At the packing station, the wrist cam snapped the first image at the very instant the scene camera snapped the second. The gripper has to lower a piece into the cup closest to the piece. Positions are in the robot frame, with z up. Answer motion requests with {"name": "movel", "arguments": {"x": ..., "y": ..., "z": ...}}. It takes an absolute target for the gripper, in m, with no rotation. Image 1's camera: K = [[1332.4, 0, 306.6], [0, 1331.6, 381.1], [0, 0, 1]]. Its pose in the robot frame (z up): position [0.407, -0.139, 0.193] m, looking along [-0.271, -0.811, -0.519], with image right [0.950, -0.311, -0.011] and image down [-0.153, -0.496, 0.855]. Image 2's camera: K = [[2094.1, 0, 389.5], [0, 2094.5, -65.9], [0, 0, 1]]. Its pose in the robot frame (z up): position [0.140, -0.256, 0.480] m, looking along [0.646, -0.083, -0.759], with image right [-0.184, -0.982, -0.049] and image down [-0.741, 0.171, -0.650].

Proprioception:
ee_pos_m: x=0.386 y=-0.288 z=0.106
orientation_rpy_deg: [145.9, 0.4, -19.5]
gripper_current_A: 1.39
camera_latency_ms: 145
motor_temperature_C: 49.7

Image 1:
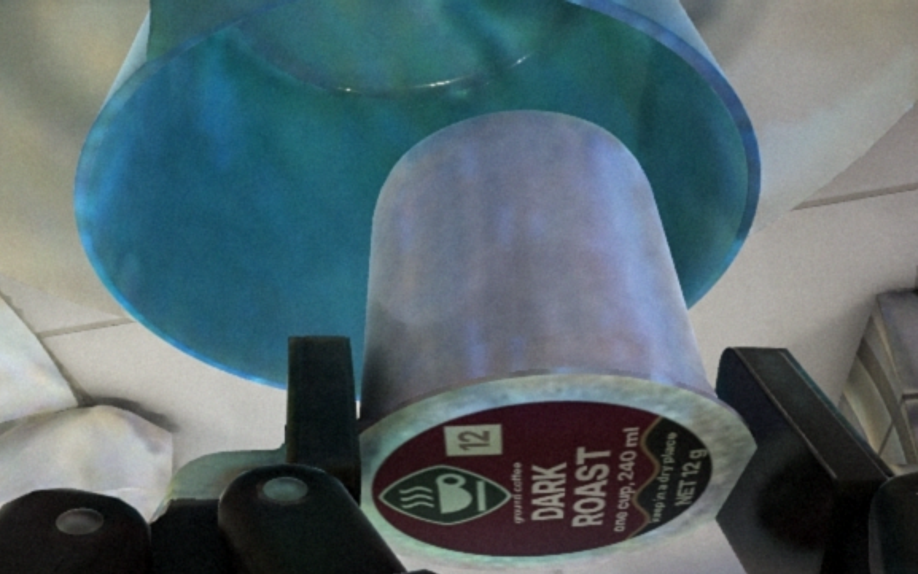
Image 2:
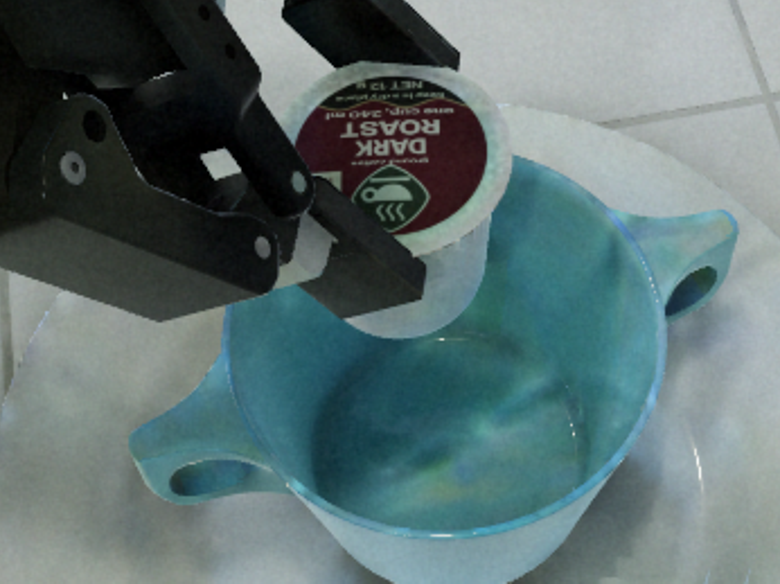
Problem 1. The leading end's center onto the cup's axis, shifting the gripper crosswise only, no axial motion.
{"name": "movel", "arguments": {"x": 0.371, "y": -0.294, "z": 0.106}}
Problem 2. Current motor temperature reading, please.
49.7 C
